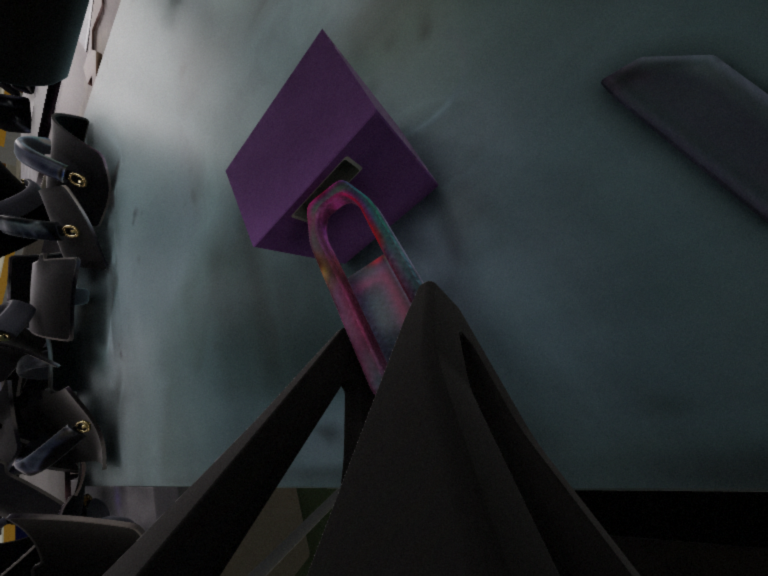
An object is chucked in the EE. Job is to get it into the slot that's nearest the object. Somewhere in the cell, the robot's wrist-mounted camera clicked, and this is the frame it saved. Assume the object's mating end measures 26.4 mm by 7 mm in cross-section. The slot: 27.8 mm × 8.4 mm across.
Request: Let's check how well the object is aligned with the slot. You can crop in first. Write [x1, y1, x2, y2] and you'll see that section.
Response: [190, 140, 450, 400]
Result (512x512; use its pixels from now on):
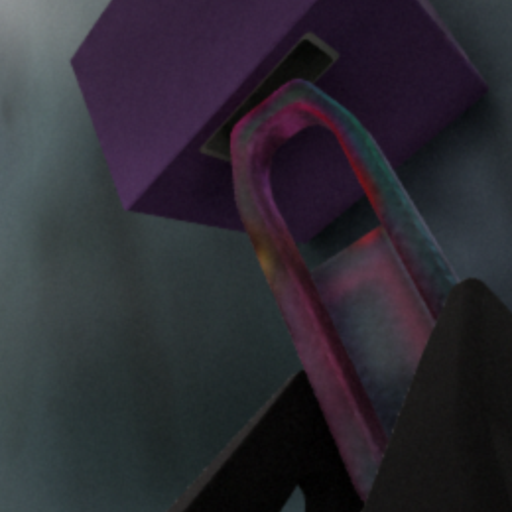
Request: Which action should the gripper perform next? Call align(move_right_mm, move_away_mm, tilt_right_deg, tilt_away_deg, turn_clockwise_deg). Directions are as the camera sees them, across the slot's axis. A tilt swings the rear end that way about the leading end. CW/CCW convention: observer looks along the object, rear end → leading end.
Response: align(-0.4, -0.3, 0, 0, -11)
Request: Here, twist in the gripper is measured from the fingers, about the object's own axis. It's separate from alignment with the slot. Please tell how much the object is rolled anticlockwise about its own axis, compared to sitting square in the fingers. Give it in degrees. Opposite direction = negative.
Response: -14
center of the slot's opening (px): [267, 104]
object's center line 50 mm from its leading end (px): [395, 351]
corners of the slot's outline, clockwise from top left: [304, 37], [334, 59], [237, 159], [203, 147]
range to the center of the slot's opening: 10.0 cm
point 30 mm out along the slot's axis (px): [335, 239]
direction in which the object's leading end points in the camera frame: [-0.44, -0.85, 0.30]
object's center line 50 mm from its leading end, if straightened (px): [395, 352]
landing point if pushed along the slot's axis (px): [269, 104]
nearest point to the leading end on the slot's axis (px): [269, 109]
